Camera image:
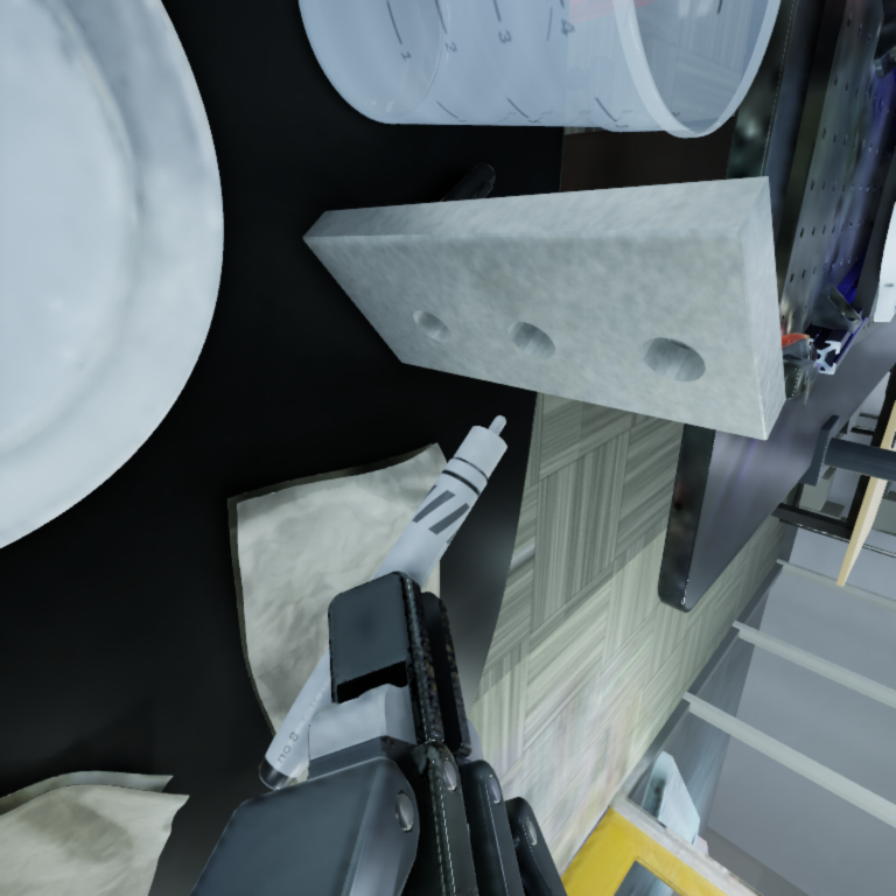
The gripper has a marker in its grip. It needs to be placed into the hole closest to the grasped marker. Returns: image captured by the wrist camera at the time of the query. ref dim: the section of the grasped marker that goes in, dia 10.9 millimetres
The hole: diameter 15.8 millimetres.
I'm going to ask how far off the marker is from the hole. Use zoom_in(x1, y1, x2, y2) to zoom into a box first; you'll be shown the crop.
zoom_in(340, 270, 620, 550)
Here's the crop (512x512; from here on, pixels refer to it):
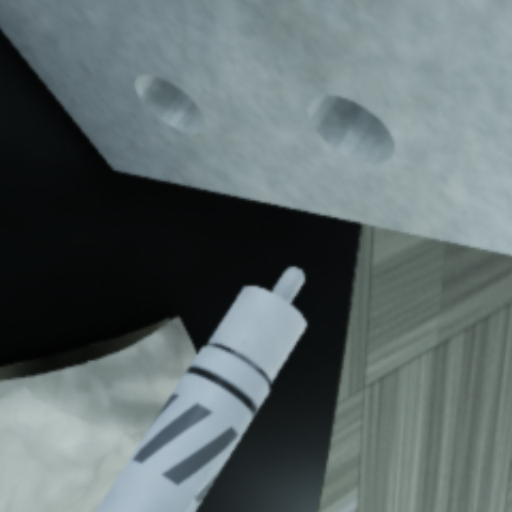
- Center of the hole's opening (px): [350, 130]
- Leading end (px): [299, 269]
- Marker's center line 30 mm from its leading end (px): [194, 434]
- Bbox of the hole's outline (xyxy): [308, 94, 394, 163]
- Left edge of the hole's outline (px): [309, 103]
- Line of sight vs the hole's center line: 60 degrees
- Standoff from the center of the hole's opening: 26.0 mm
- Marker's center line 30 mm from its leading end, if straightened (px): [192, 433]
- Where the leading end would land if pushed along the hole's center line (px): [382, 140]
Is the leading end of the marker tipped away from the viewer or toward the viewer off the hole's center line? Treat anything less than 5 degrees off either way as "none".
none
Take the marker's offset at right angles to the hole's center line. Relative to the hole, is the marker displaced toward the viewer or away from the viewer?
Toward the viewer
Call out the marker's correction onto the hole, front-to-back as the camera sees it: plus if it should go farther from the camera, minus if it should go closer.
+2.5 mm
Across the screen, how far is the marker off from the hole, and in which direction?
5.2 mm to the right
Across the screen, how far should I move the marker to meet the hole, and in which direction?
5.2 mm to the left
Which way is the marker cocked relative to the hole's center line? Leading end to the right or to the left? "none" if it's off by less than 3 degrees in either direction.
none
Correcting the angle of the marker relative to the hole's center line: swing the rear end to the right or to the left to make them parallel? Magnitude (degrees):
0 degrees
